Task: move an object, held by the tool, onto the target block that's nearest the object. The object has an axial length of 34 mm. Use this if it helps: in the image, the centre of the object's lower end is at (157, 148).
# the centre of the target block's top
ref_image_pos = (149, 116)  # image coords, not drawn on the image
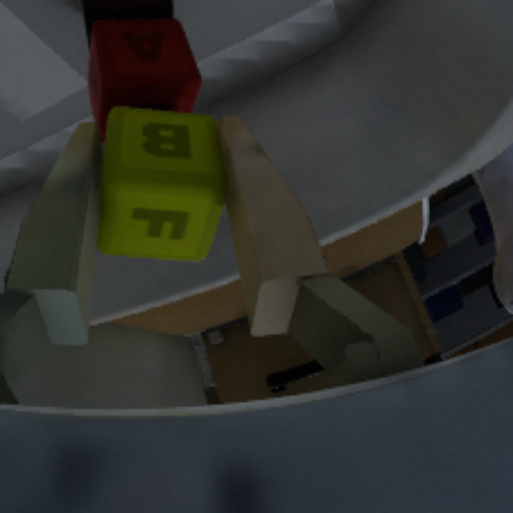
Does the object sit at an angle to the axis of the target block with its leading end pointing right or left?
Right

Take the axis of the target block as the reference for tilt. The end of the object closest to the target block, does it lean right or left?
It leans right.

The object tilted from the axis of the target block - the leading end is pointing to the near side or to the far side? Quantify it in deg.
Far side, 19 degrees

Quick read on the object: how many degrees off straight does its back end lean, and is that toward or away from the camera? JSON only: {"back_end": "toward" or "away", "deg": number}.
{"back_end": "toward", "deg": 19}

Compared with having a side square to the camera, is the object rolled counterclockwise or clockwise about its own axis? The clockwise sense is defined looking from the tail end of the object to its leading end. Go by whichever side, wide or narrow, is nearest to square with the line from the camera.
Clockwise

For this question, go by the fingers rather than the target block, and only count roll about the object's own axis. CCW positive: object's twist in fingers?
-10°
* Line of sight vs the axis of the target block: 54 degrees
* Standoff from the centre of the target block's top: 14 mm
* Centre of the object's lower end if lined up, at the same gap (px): (157, 149)
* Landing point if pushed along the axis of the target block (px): (148, 116)
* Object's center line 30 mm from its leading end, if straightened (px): (178, 230)
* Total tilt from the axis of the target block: 21 degrees
